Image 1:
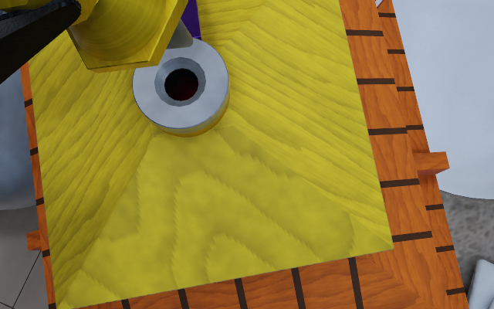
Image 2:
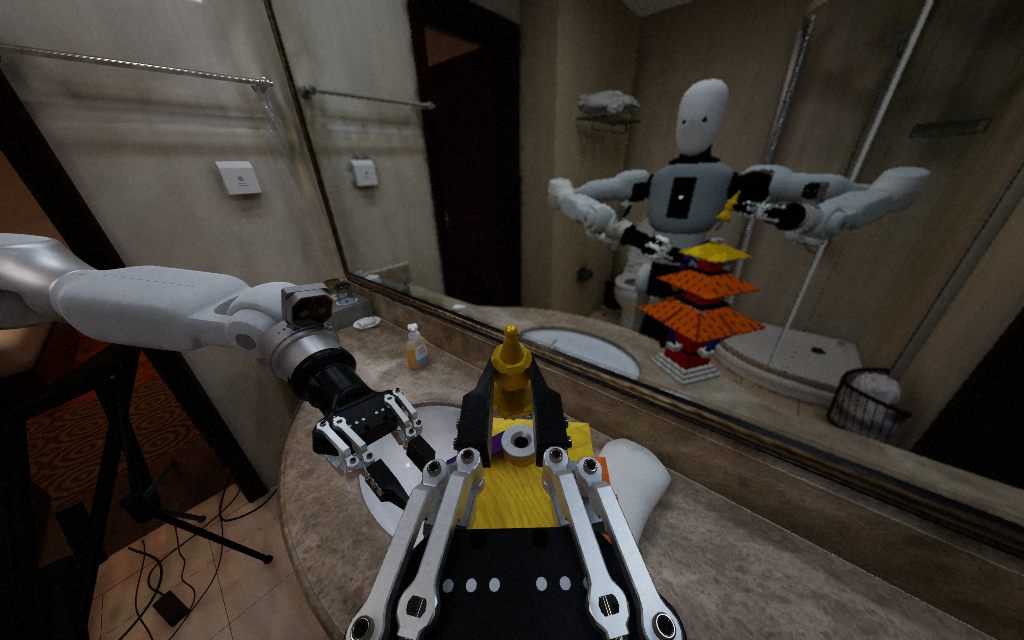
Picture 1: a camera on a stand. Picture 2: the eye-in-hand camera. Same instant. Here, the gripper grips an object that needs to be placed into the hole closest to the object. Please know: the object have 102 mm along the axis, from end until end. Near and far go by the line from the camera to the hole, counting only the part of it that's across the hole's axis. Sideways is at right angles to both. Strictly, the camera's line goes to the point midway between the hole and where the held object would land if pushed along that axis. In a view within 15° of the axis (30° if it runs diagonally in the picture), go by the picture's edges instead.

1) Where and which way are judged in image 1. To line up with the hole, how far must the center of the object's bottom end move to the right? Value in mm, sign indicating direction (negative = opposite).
-6.8
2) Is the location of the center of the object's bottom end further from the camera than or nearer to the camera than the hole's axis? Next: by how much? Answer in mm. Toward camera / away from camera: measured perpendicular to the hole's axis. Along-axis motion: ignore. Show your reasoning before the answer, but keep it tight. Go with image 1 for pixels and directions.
Image 1: lower end at [187, 41], hole at [180, 81]
Image 2: lower end at [513, 418], hole at [521, 439]
Let g be the gap along the axis, d the offset away from image 1's camera, and s the offset to the right in image 1
s ≈ 6.8 mm
In image 1 it looks 9.6 mm out along the axis: 0.35 g + 0.93 d - 0.04 s = 9.6
In image 2 it looks 15.0 mm out along the axis: 0.66 g - 0.08 d + 0.74 s = 15.0
Solving: g = 15.7 mm, d = 4.7 mm
Final answer: further, 4.7 mm
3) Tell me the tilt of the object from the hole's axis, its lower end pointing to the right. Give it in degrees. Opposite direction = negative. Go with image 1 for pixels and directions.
20
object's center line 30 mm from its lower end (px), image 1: [133, 14]
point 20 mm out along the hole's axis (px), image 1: [169, 58]
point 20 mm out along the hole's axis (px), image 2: [520, 419]
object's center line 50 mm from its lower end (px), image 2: [512, 382]
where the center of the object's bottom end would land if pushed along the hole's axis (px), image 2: [513, 433]
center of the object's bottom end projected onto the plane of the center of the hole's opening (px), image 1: [194, 60]
